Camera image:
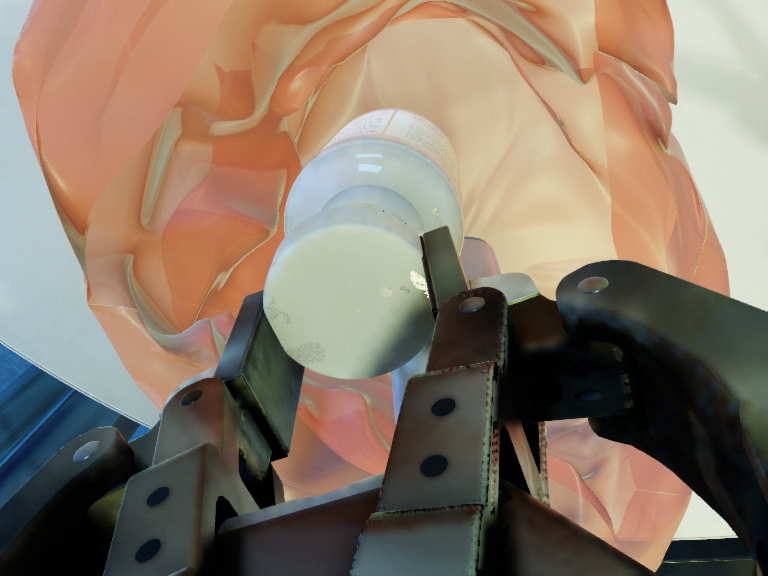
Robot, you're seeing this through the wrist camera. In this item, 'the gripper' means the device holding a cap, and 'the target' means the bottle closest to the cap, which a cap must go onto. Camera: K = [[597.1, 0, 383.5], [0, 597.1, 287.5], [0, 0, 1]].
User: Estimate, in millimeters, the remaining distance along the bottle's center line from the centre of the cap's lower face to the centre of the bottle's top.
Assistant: 21.4 mm
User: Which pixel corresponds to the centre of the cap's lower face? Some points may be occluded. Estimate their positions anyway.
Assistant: (353, 285)
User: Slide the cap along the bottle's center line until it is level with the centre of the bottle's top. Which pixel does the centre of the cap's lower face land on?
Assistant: (364, 253)
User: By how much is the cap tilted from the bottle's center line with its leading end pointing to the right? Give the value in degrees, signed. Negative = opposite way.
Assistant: -7
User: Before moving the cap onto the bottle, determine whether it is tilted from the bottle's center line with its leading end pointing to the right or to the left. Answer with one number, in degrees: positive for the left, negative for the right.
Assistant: 7
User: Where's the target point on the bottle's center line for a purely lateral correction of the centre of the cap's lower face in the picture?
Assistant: (351, 291)
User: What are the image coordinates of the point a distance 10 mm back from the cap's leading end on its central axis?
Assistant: (352, 305)
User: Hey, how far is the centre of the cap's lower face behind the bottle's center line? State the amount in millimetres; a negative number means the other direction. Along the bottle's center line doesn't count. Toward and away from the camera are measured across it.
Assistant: -1.6
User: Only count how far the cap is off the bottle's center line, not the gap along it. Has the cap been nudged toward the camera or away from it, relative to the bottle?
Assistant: Toward it
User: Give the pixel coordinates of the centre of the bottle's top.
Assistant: (363, 258)
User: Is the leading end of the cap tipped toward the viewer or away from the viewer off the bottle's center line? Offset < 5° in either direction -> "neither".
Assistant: neither
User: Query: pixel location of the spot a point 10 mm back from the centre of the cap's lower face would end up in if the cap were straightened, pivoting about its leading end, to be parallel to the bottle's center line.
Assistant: (346, 303)
